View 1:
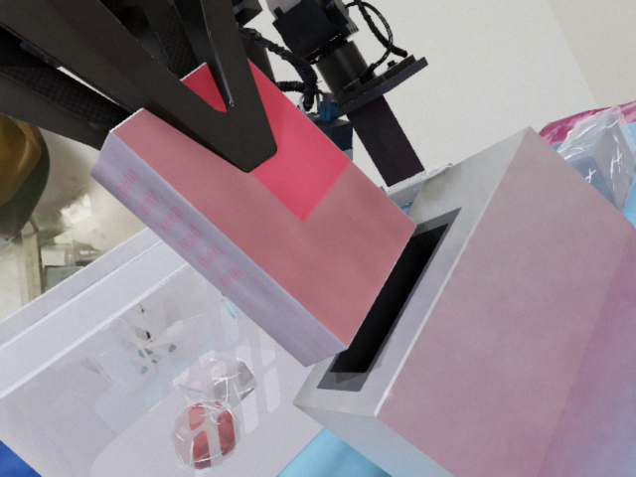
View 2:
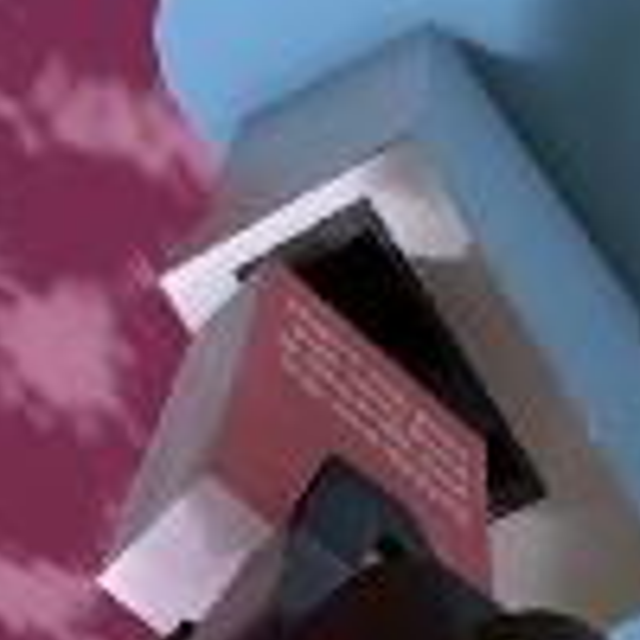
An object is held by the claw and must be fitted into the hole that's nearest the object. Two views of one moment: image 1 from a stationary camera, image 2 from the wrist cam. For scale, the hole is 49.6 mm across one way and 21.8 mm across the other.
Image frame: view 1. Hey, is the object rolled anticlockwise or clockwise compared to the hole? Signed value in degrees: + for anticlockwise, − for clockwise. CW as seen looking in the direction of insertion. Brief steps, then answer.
Across its leading end, its midline runs from (325, 359) to (396, 238)
Matched to the hole, that would run from (313, 363) to (409, 231)
So it's rolled about 15° anticlockwise
Final answer: 15
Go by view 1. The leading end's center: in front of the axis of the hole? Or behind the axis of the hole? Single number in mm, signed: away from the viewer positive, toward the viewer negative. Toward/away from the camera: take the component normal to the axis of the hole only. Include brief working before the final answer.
View 1: leading end at (364, 293), hole at (389, 297)
View 2: leading end at (339, 388), hole at (392, 383)
Let g be the gap along the axis, d the offset away from view 1's camera, and s the offset downward in view 1
s ≈ 3.4 mm
In view 1 it looks 5.8 mm out along the axis: 0.94 g + 0.35 d = 5.8
In view 2 it looks -8.1 mm across the axis (right is positive): 0.94 d - 0.34 s = -8.1
Solving: g = 8.9 mm, d = -7.4 mm
Final answer: -7.4
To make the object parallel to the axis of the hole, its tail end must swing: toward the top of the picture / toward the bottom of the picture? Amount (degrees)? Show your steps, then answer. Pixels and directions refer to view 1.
Leading end at (364, 293)
30 mm back along its center line: (282, 215)
If it were straight, that would be at (277, 223)
The difference has a component of 8.9 px toward the top of the picture
At about 3.89 px/mm, that's 8.9 / 3.89 = 2.3 mm
Its tail end leans asin(2.3 / 30) = 4° that way, so its leading end points toward the bottom of the picture
Final answer: Down, 4 degrees
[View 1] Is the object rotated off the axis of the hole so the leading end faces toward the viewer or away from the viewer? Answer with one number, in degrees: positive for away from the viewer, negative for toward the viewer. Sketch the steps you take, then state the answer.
Leading end at (364, 293)
30 mm back along its center line: (282, 215)
If it were straight, that would be at (277, 223)
The difference has a component of 0.7 px away from the viewer
At about 0.49 px/mm, that's 0.7 / 0.49 = 1.4 mm
Its tail end leans asin(1.4 / 30) = 3° that way, so its leading end points toward the viewer
Final answer: -3
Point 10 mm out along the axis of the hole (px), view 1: (362, 275)
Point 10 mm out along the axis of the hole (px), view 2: (387, 406)
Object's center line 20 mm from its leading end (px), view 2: (331, 447)
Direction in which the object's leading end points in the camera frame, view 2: [0.03, -0.31, 0.95]
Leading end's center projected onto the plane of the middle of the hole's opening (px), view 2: (346, 368)
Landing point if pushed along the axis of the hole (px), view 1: (389, 313)
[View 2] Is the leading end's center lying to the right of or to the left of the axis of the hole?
Left
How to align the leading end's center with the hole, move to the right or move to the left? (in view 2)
Right
